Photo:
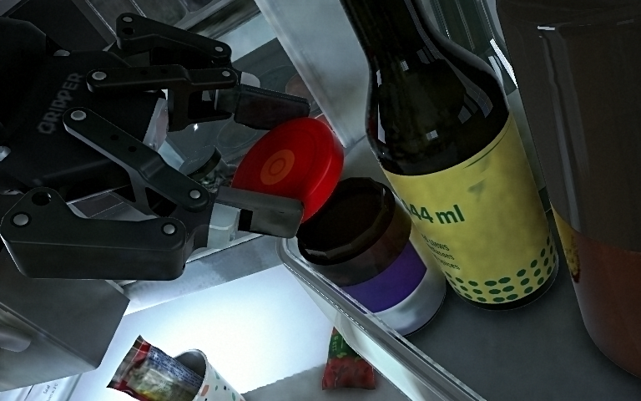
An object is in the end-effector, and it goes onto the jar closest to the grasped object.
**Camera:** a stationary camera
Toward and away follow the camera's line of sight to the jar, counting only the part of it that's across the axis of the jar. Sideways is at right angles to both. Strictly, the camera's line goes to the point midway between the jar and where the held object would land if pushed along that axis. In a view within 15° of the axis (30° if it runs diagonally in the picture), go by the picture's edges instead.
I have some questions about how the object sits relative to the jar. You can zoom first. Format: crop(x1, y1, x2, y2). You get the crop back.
crop(210, 80, 510, 380)
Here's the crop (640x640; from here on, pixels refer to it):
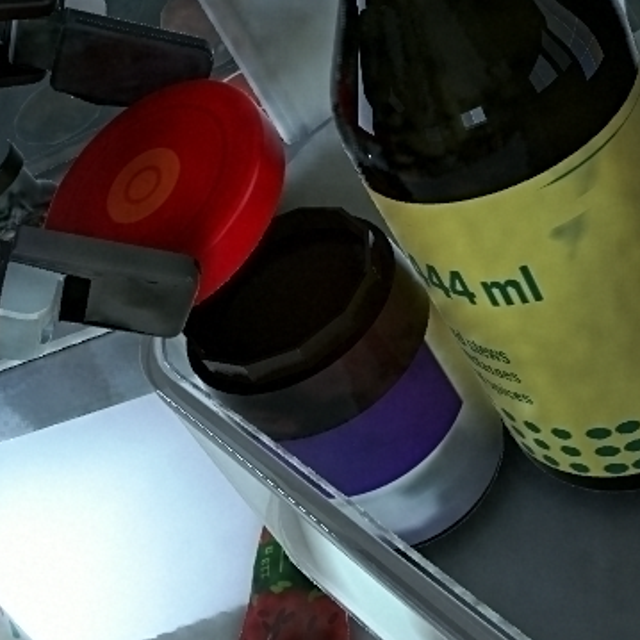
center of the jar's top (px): (273, 280)
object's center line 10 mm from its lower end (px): (145, 187)
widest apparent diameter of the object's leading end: 270 px
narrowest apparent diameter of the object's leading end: 163 px
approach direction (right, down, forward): [0.48, 0.68, 0.55]
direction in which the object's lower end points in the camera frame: [0.54, 0.51, 0.67]
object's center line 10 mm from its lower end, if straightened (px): (148, 180)
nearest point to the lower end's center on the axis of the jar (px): (200, 174)
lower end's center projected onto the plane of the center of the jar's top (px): (247, 316)
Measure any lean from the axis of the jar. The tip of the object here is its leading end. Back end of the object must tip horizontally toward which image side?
Right
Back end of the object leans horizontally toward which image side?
Left
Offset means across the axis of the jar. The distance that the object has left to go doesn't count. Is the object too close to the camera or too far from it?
Too close
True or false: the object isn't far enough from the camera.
True
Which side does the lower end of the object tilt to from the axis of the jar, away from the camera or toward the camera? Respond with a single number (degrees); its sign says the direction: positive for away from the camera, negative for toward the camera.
+9.0
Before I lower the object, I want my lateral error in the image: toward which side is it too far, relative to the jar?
The left.
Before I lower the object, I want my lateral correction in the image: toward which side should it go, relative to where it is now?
The right.
